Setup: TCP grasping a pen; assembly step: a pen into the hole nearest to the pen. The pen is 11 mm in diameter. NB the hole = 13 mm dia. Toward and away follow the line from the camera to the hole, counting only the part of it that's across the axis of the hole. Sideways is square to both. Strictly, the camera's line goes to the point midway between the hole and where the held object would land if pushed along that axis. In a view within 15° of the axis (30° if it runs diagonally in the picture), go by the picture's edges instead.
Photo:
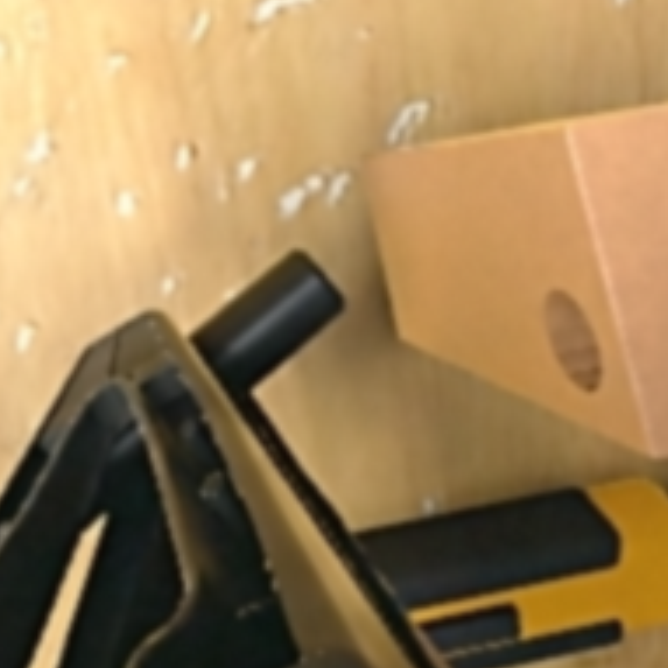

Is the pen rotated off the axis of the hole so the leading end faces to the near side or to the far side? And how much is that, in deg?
14° to the near side
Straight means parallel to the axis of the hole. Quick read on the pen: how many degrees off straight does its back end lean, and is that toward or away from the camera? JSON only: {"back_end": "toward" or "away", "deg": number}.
{"back_end": "away", "deg": 14}
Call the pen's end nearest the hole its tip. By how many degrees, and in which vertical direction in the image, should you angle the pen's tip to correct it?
27° down
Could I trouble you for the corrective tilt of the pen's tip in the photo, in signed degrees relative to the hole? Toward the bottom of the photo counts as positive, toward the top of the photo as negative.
+27°
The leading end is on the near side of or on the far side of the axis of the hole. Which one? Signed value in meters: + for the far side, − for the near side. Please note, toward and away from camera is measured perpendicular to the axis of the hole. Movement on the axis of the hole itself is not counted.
+0.0048
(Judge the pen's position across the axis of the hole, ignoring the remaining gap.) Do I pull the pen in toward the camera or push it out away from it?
Pull it in toward the camera, 4.8 mm.
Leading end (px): [323, 273]
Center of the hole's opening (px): [571, 339]
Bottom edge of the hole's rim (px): [589, 392]
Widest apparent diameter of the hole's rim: 111 px
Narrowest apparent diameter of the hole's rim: 44 px
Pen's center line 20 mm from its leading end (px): [212, 367]
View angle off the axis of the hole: 65°
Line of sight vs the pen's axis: 89°
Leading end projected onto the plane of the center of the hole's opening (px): [520, 236]
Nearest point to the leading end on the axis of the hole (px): [359, 381]
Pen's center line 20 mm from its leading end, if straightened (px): [182, 300]
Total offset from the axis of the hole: 0.0148 m
